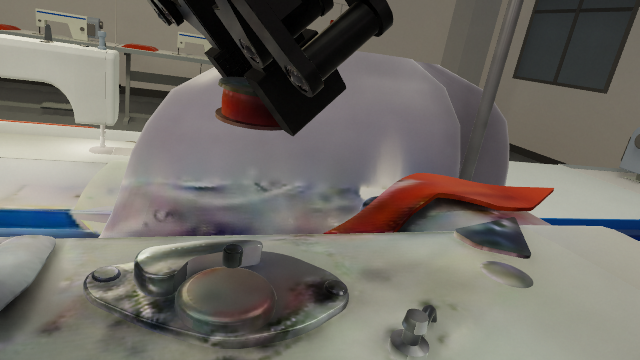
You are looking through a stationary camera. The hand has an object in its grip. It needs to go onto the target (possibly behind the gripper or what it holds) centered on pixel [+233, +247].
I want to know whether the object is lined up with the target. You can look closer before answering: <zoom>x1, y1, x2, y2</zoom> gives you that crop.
<zoom>120, 60, 380, 320</zoom>
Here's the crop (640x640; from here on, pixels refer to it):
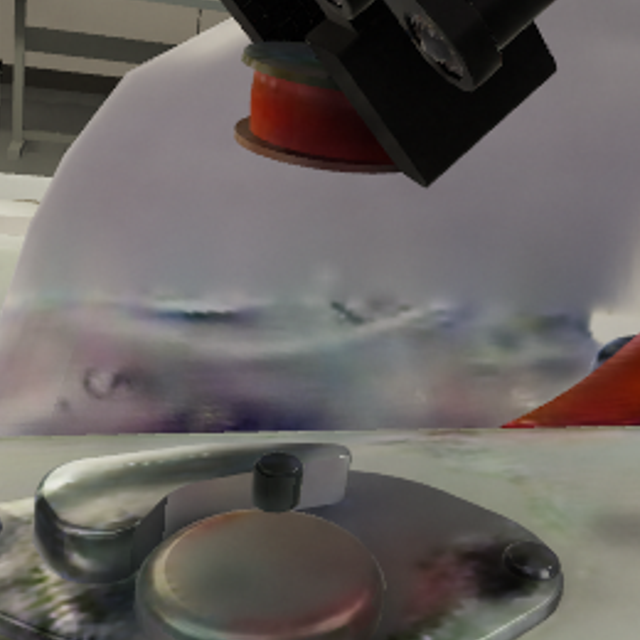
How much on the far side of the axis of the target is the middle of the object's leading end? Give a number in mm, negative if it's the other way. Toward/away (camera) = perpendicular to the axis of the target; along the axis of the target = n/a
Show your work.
Lower end at (333, 145), target at (279, 462)
Gap along the axis ≈ 34.9 mm
Pushed straight on, it lands at (301, 429)
Its miss has a component of 34.1 px further from the camera
Scale that way ≈ 4.04 px/mm
Offset = 34.1 / 4.04 = 8.4 mm
So: +8.4
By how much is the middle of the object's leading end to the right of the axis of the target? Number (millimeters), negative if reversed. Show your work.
Lower end at (333, 145), target at (279, 462)
Gap along the axis ≈ 34.9 mm
Pushed straight on, it lands at (301, 429)
Its miss has a component of 18.6 px to the right
Scale that way ≈ 8.72 px/mm
Offset = 18.6 / 8.72 = 2.1 mm
So: +2.1
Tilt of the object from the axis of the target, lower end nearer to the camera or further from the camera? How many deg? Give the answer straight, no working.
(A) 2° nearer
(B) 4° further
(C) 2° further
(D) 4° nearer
B
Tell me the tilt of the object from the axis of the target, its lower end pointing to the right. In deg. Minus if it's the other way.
+1
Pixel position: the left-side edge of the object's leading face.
(234, 133)
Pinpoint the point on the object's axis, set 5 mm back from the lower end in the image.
(338, 100)
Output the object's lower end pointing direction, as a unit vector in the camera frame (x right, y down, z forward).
[-0.15, 0.91, 0.38]
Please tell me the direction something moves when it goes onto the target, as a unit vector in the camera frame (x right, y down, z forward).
[-0.16, 0.94, 0.31]
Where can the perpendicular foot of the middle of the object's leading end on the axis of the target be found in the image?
(311, 157)
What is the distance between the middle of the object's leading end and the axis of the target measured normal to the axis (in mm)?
8.7
